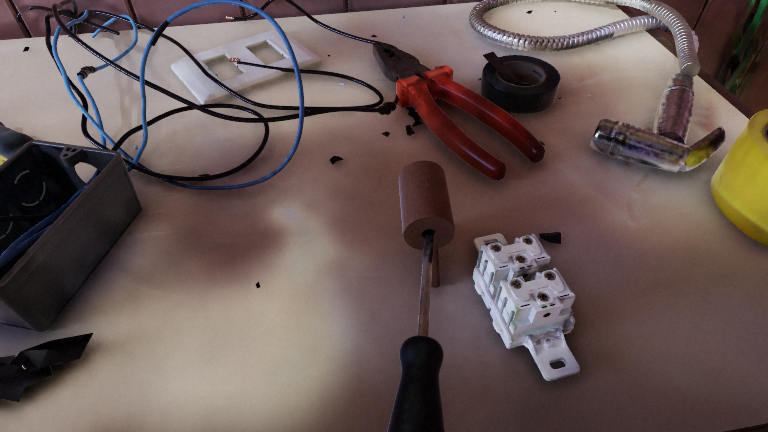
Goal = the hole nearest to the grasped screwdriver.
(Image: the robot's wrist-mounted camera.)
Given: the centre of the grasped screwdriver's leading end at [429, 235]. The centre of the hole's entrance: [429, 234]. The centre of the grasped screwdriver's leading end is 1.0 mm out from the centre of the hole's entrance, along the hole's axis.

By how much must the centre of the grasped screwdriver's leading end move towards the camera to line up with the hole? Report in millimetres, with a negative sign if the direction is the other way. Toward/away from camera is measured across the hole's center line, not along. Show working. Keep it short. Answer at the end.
Leading end at [429, 235], hole at [429, 234]
Gap along the axis ≈ 1.0 mm
Pushed straight in, it lands at [429, 233]
Its miss has a component of 0.5 px nearer to the camera
Scale that way ≈ 1.27 px/mm
Offset = 0.5 / 1.27 = 0.4 mm
Final answer: -0.4
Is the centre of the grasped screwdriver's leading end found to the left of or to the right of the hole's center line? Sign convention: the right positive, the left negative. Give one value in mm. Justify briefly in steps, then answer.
Leading end at [429, 235], hole at [429, 234]
Gap along the axis ≈ 1.0 mm
Pushed straight in, it lands at [429, 233]
Its miss has a component of 0.1 px to the right
Scale that way ≈ 1.94 px/mm
Offset = 0.1 / 1.94 = 0.1 mm
Final answer: 0.1
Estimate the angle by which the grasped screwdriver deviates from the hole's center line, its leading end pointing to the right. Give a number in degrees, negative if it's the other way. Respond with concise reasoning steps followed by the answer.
Leading end at [429, 235]
50 mm back along its center line: [423, 317]
If it were straight, that would be at [440, 320]
The difference has a component of 15.7 px to the left
At about 2.26 px/mm, that's 15.7 / 2.26 = 6.9 mm
Its tail end leans asin(6.9 / 50) = 8° that way, so its leading end points to the right
Final answer: 8
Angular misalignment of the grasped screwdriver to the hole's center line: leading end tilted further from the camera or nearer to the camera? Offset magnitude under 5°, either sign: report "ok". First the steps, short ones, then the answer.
If it were straight, the grasped screwdriver would be seen about 49° from end-on
It's seen about 46° from end-on
Its tail end leans 49 - 46 = 3° nearer to the camera, so its leading end points further from the camera
Final answer: ok
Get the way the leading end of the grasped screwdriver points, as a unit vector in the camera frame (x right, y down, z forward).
[0.11, -0.69, 0.71]
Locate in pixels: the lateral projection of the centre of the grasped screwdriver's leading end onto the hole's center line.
[429, 235]
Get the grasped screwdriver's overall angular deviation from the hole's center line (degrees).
9°
